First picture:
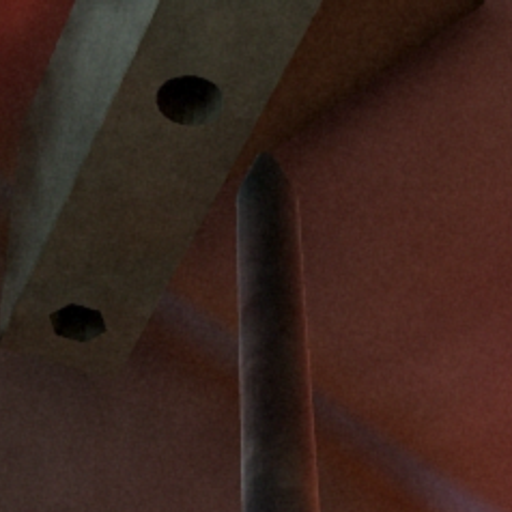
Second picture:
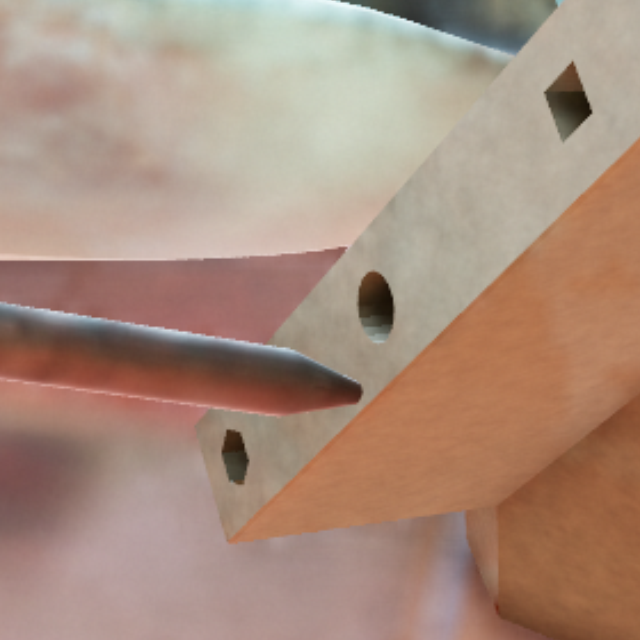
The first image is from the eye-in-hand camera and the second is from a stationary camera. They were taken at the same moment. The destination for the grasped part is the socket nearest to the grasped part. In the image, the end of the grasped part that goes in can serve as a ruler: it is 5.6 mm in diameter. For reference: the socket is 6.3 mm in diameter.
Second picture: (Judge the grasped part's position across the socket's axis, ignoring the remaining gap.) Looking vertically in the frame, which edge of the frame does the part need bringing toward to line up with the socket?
The top edge
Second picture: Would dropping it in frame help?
No
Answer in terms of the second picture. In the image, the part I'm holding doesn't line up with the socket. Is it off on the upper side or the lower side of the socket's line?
lower
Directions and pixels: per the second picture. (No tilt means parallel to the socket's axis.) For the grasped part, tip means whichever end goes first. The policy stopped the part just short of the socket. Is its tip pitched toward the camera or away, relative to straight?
Its tip is pitched away from the camera.
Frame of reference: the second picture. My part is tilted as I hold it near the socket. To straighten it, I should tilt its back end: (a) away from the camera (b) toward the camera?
a
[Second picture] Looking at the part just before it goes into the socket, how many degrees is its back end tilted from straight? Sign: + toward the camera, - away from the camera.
+14.1°
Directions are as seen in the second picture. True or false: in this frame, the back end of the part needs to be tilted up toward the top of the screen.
False
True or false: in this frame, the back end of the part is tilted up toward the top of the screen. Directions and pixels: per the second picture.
True
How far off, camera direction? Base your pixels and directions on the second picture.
2.8 mm too close to the camera.
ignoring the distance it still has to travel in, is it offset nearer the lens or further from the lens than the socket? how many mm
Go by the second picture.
nearer the lens, 2.8 mm
